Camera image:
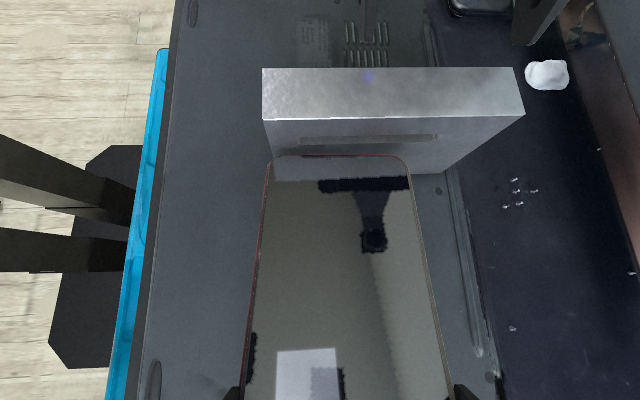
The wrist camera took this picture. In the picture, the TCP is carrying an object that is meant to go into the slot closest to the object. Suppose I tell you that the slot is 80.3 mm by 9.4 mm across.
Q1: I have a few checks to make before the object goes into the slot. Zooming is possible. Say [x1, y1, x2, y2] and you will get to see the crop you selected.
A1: [100, 10, 490, 400]
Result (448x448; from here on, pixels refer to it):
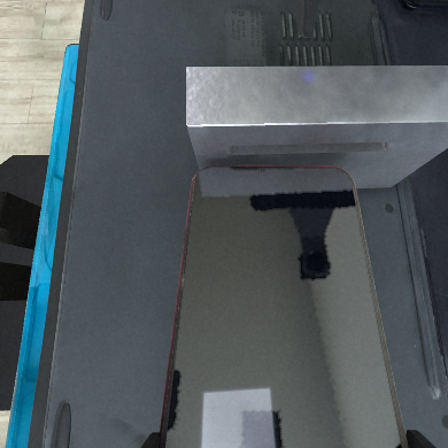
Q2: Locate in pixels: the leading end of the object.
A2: x=272, y=167
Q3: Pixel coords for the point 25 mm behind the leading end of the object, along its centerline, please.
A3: x=275, y=211
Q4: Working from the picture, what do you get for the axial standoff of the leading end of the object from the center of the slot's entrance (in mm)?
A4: 5.8
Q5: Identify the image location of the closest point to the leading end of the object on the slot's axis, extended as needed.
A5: x=312, y=159
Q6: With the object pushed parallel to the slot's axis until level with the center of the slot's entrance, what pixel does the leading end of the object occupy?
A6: x=271, y=157
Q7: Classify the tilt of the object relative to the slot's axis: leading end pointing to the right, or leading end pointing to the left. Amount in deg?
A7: 0.6° left
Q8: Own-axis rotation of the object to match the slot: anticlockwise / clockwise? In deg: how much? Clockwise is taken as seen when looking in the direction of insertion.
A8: 1.0° clockwise
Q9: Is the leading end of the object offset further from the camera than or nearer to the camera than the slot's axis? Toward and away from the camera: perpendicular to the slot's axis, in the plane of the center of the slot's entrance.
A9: further
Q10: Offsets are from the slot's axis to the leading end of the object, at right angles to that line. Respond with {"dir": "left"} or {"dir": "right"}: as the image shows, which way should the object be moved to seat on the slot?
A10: {"dir": "right"}
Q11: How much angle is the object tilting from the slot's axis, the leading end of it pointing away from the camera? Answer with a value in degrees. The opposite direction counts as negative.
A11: 13.9
